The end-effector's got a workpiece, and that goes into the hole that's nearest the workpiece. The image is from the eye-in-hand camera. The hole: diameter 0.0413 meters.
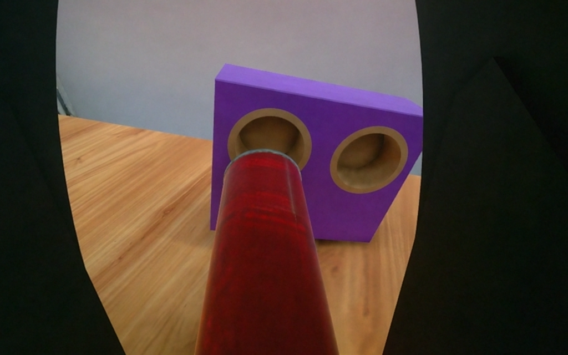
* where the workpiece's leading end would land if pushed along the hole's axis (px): (263, 157)
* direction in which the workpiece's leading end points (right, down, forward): [-0.08, -0.62, 0.78]
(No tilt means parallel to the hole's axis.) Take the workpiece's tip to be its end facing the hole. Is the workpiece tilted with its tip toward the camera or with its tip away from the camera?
It's tilted 4° with its tip toward the camera.
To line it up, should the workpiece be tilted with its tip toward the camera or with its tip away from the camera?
Tilt it 4° with its tip away from the camera.
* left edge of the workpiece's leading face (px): (224, 182)
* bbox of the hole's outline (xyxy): [235, 116, 304, 177]
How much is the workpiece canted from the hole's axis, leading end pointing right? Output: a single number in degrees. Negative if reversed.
-1
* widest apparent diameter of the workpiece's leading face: 77 px
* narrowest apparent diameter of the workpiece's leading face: 59 px
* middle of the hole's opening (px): (270, 149)
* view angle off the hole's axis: 28°
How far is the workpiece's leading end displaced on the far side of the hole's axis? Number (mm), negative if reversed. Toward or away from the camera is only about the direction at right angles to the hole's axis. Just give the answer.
5.8
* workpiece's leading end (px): (263, 181)
